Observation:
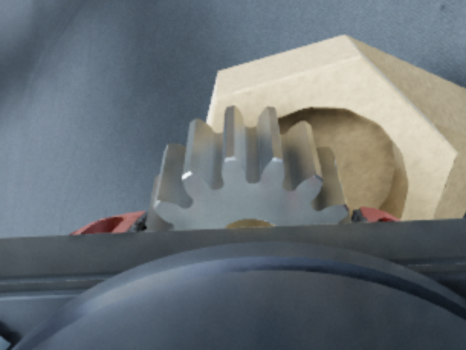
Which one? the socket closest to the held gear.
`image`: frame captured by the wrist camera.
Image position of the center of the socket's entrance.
(319, 192)
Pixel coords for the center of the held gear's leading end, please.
(248, 189)
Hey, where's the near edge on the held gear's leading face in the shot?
(231, 104)
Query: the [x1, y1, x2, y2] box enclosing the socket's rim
[231, 107, 408, 269]
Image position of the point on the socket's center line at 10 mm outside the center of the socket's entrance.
(324, 209)
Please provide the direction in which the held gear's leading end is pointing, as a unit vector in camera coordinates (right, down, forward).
[-0.03, -0.48, 0.88]
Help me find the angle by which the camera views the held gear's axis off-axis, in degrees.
30
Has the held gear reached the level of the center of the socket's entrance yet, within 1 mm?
No
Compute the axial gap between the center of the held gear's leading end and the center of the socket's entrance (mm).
8
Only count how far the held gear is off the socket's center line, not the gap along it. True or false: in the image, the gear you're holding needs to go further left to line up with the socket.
False
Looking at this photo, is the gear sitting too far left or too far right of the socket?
It's sitting too far left.
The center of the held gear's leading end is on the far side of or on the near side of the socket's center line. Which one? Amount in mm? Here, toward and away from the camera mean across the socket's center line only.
7 mm to the near side
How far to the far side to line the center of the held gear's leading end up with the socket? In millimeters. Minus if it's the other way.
7
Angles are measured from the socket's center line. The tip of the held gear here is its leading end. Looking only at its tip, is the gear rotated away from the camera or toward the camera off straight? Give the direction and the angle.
Toward the camera, 7°
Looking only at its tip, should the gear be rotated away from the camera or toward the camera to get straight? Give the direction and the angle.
Away from the camera, 7°
